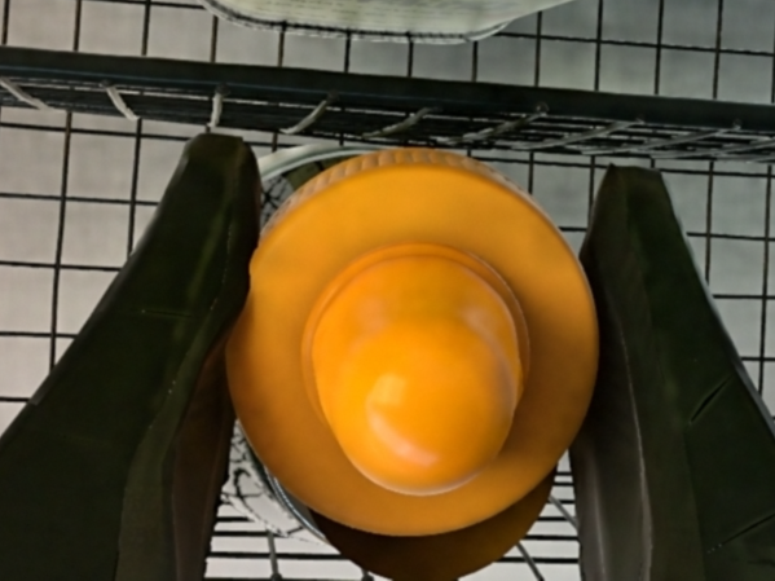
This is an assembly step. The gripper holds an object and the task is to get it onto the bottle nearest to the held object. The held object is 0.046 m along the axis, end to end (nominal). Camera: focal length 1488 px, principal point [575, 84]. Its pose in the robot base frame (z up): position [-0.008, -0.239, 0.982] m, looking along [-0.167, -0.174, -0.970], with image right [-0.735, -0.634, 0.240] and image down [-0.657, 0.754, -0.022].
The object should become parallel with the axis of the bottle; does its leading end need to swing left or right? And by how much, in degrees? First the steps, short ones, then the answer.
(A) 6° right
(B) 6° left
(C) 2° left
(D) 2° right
Leading end at [411, 319]
30 mm back along its center line: [421, 376]
If it were straight, that would be at [465, 373]
The difference has a component of 43.7 px left
At about 13.64 px/mm, that's 43.7 / 13.64 = 3.2 mm
Its rear end leans asin(3.2 / 30) = 6° that way, so its leading end points right
So: B
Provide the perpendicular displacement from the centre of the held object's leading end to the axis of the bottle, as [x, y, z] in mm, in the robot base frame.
[-10.8, 8.4, 0.0]
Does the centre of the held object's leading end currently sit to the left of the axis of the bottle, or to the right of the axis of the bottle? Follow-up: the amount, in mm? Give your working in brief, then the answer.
Leading end at [411, 319], bottle at [431, 450]
Gap along the axis ≈ 5.4 mm
Pushed straight on, it lands at [403, 311]
Its miss has a component of 28.5 px left
Scale that way ≈ 10.36 px/mm
Offset = 28.5 / 10.36 = 2.8 mm
So: left, 2.8 mm
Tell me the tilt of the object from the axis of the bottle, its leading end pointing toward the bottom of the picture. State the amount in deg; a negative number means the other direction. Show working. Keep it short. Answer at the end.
Leading end at [411, 319]
30 mm back along its center line: [421, 376]
If it were straight, that would be at [465, 373]
The difference has a component of 1.7 px toward the bottom of the picture
At about 13.8 px/mm, that's 1.7 / 13.8 = 0.1 mm
Its rear end leans asin(0.1 / 30) = 0° that way
So: 0
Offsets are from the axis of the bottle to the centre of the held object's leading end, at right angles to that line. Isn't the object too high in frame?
Yes
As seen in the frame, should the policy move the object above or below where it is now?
Below
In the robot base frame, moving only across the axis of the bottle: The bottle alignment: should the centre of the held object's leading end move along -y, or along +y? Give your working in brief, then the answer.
Move right ≈ 2.7 mm, along [-0.76, -0.65, 0.00]
Move toward the bottom of the picture ≈ 13.4 mm, along [-0.65, 0.76, 0.00]
y: 2.7 × -0.65 + 13.4 × 0.76 = 8.4 mm
So: +y
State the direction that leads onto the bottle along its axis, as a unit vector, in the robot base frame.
[0.00, 0.00, -1.00]
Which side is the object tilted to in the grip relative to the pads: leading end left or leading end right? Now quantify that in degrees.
0°
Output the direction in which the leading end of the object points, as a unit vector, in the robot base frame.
[-0.08, -0.07, -0.99]
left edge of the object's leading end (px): [235, 322]
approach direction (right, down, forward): [-0.24, 0.02, 0.97]
